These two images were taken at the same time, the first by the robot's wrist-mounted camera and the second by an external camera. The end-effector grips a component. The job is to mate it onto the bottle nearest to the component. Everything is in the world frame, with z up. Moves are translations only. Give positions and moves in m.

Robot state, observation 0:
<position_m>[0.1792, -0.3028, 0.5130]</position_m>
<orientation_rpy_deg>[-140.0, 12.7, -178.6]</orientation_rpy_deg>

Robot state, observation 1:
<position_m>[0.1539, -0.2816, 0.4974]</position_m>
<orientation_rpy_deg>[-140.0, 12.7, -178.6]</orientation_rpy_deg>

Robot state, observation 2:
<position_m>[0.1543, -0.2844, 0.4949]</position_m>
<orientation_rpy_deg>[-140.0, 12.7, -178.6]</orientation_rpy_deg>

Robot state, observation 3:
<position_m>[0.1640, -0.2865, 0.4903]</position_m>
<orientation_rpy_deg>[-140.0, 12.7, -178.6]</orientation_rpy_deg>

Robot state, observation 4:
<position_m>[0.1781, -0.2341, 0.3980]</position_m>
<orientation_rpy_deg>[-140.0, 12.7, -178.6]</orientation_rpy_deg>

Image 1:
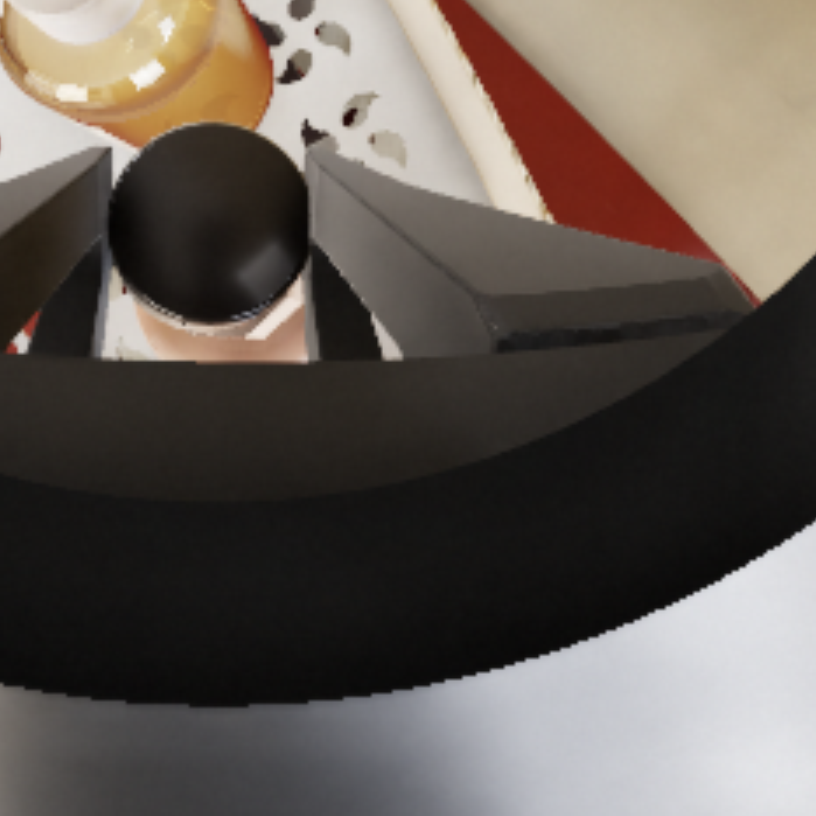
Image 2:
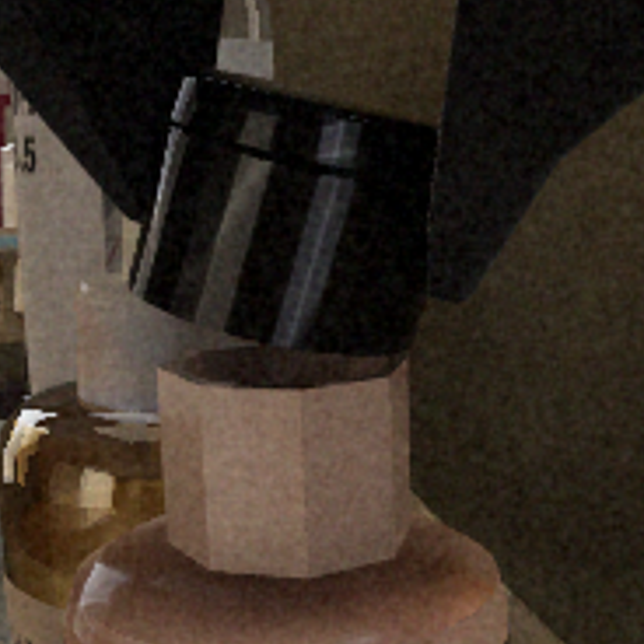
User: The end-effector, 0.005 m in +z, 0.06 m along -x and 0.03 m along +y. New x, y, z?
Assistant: [0.1181, -0.2041, 0.4030]
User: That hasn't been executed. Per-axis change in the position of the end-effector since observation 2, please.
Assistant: [0.0238, 0.0503, -0.0969]
